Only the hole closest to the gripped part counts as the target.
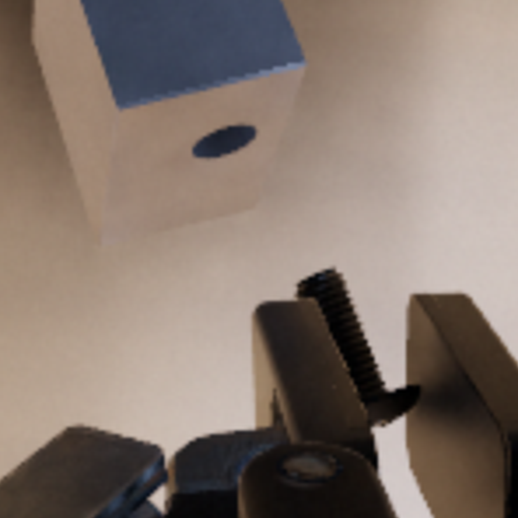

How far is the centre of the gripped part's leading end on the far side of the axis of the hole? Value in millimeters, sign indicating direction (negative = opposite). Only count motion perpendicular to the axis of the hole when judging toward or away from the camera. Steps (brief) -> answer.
Leading end at (315, 275), hole at (224, 141)
Gap along the axis ≈ 20.8 mm
Pushed straight in, it lands at (256, 122)
Its miss has a component of 7.0 px towards the camera
Scale that way ≈ 3.2 px/mm
Offset = 7.0 / 3.2 = 2.2 mm
So: -2.2
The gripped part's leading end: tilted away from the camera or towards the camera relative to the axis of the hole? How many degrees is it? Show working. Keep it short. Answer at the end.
Leading end at (315, 275)
10 mm back along its center line: (346, 357)
If it were straight, that would be at (345, 354)
The difference has a component of 3.2 px away from the camera
At about 2.16 px/mm, that's 3.2 / 2.16 = 1.5 mm
Its rear end leans asin(1.5 / 10) = 9° that way, so its leading end points towards the camera
So: Towards, 9°
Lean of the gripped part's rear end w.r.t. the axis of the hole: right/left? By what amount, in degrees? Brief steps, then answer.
Leading end at (315, 275)
10 mm back along its center line: (346, 357)
If it were straight, that would be at (345, 354)
The difference has a component of 0.0 px right
At about 8.85 px/mm, that's 0.0 / 8.85 = 0.0 mm
Its rear end leans asin(0.0 / 10) = 0° that way
So: 0°
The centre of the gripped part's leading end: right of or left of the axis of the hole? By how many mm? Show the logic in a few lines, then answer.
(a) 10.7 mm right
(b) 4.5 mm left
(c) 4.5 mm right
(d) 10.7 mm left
Leading end at (315, 275), hole at (224, 141)
Gap along the axis ≈ 20.8 mm
Pushed straight in, it lands at (256, 122)
Its miss has a component of 36.2 px right
Scale that way ≈ 8.13 px/mm
Offset = 36.2 / 8.13 = 4.5 mm
So: c
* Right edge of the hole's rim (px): (257, 129)
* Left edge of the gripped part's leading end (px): (289, 284)
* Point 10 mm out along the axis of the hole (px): (251, 212)
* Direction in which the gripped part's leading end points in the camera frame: [-0.30, -0.90, 0.31]
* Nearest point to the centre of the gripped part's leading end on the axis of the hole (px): (280, 293)
